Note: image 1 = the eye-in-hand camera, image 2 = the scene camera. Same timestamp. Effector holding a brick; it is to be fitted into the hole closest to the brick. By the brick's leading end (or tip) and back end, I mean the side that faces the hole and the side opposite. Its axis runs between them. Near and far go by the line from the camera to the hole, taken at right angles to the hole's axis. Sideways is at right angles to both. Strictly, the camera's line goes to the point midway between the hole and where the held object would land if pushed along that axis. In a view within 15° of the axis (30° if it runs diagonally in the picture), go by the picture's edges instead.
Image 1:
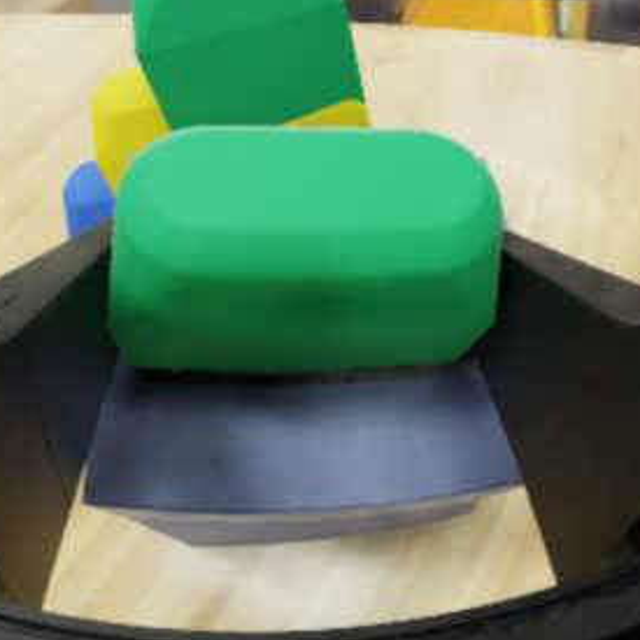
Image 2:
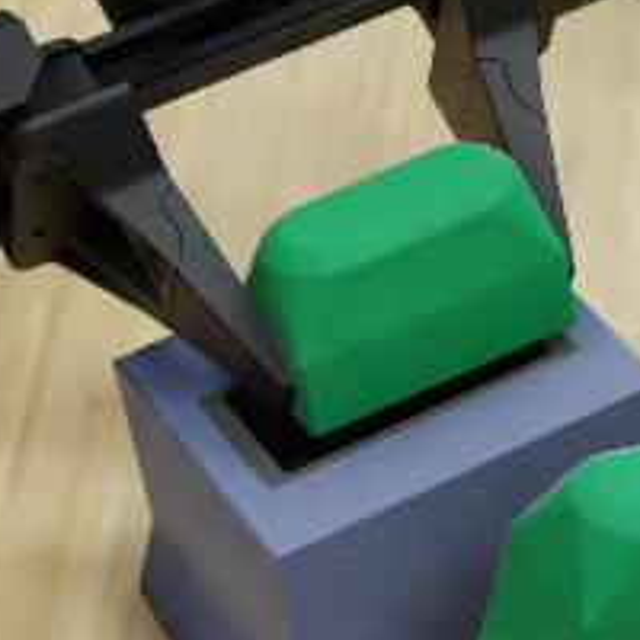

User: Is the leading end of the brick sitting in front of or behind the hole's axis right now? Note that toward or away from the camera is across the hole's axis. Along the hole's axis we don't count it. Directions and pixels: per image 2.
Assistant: Behind
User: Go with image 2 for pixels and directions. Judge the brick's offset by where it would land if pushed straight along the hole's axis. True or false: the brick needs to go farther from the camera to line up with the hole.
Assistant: False
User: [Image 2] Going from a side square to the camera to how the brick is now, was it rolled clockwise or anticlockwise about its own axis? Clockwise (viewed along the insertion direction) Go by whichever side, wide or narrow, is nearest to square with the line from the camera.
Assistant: Anticlockwise
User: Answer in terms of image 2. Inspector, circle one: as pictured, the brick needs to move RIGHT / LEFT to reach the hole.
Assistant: Left
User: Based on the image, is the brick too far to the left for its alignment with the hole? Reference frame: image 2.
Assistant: No
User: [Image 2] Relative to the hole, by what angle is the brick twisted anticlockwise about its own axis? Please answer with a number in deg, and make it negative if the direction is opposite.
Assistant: -1
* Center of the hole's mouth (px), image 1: [331, 298]
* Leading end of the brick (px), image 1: [294, 295]
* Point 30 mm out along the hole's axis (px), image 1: [360, 219]
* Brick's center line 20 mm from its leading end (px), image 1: [306, 247]
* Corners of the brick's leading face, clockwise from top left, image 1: [143, 225], [433, 226], [458, 360], [125, 365]
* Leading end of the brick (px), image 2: [414, 344]
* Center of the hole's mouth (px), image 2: [386, 374]
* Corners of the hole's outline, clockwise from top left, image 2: [220, 396], [482, 278], [553, 352], [285, 474]
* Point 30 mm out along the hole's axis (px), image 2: [363, 265]
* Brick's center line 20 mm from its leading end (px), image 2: [399, 270]
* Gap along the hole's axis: 4 mm
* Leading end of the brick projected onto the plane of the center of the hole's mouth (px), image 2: [417, 357]
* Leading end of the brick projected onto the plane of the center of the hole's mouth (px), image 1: [292, 303]
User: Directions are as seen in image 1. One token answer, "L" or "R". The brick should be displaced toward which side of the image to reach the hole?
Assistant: R
